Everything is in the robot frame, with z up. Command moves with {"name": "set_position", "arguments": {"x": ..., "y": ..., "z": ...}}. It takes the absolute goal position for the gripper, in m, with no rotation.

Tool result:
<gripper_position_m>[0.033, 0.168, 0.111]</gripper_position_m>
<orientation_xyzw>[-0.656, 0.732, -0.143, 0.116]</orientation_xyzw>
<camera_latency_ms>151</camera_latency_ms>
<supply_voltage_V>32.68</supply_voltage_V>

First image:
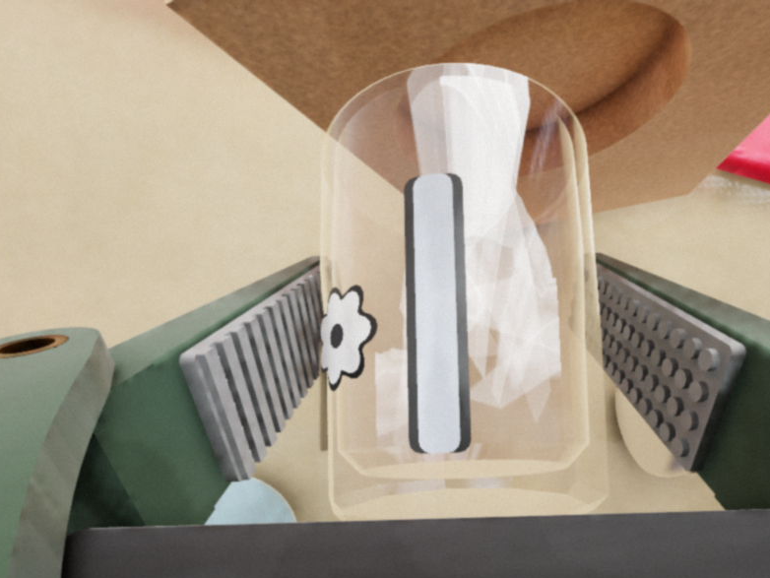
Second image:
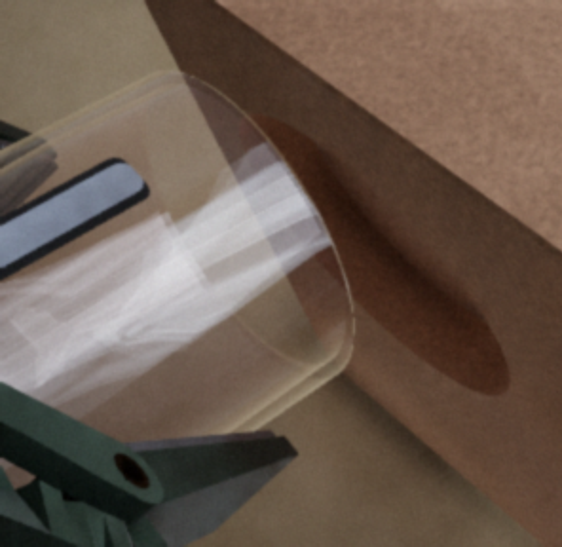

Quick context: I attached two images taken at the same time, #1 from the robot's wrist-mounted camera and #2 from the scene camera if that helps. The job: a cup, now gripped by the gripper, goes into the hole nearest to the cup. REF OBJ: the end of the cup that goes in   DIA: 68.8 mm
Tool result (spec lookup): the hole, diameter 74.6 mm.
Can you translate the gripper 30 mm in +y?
{"name": "set_position", "arguments": {"x": 0.033, "y": 0.198, "z": 0.111}}
